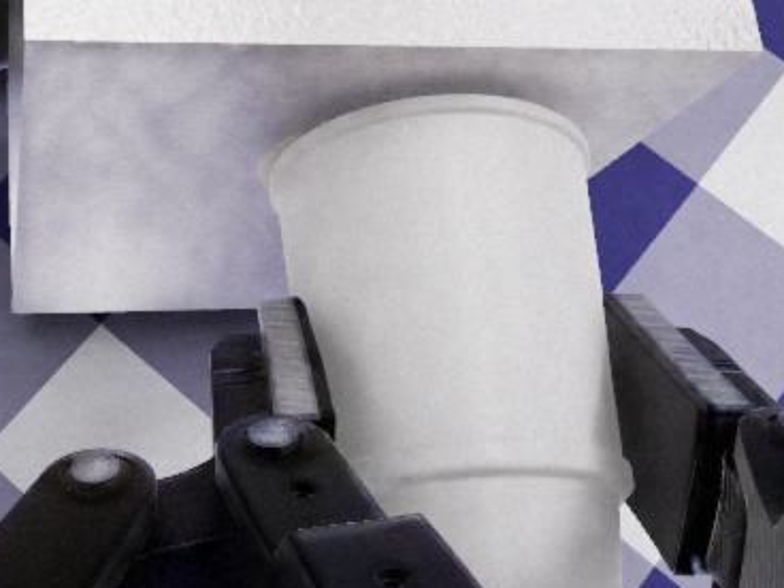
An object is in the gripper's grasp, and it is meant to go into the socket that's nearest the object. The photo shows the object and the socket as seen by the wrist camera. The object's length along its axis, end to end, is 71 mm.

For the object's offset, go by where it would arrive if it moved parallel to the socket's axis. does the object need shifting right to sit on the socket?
no
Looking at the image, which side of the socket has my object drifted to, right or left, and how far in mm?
Right, 1.5 mm
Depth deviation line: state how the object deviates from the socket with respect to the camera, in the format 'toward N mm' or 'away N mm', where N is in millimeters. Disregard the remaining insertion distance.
toward 7.6 mm
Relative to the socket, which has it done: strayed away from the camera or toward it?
toward
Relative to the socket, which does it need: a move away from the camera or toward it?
away
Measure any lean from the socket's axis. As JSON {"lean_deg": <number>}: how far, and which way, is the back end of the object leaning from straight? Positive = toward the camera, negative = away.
{"lean_deg": 8.8}
